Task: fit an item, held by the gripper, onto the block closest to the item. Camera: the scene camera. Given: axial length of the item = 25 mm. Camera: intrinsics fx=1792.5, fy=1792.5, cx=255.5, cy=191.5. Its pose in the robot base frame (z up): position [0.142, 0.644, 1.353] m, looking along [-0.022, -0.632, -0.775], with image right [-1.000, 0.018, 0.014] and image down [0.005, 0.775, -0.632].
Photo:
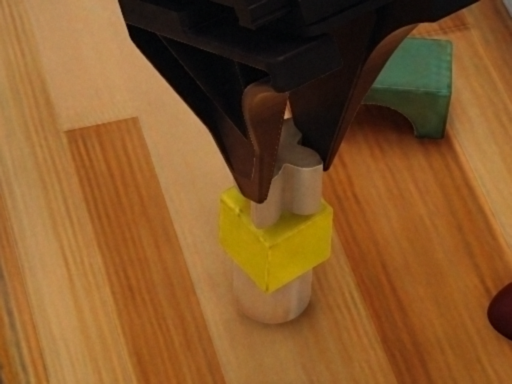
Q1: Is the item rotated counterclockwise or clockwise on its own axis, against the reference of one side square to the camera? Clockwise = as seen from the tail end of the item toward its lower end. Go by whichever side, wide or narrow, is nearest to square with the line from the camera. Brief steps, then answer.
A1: Across its lower end, its midline runs from [243, 205] to [309, 186]
Square to the camera, that would run from [241, 195] to [311, 196]
So it's rolled about 23° counterclockwise
Answer: counterclockwise

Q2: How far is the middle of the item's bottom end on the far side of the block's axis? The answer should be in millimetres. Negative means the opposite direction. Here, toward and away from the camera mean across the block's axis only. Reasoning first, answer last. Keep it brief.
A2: Lower end at [276, 195], block at [276, 200]
Gap along the axis ≈ 3.1 mm
Pushed straight on, it lands at [276, 201]
Its miss has a component of 1.3 px toward the camera
Scale that way ≈ 2.23 px/mm
Offset = 1.3 / 2.23 = 0.6 mm
Answer: -0.6

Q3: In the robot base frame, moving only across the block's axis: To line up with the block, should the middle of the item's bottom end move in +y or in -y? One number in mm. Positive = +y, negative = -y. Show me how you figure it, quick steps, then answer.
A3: Move right ≈ 0.0 mm, along [-1.00, 0.05, 0.00]
Move away from the camera ≈ 0.6 mm, along [-0.05, -1.00, 0.00]
y: 0.0 × 0.05 + 0.6 × -1.0 = -0.6 mm
Answer: -0.6

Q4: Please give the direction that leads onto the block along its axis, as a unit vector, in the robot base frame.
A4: [0.00, 0.00, -1.00]

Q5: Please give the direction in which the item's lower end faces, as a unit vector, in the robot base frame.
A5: [-0.01, 0.00, -1.00]

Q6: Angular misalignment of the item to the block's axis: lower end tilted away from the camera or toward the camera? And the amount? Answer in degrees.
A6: 0°

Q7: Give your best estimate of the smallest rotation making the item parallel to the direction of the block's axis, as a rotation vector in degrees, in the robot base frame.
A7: [0, 0, 0]

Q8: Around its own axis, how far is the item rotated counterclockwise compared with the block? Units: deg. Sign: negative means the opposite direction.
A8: -16

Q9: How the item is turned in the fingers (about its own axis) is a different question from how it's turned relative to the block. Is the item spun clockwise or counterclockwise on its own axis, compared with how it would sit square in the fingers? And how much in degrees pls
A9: clockwise, 12°
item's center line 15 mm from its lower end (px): [277, 168]
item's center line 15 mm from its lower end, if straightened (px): [277, 168]
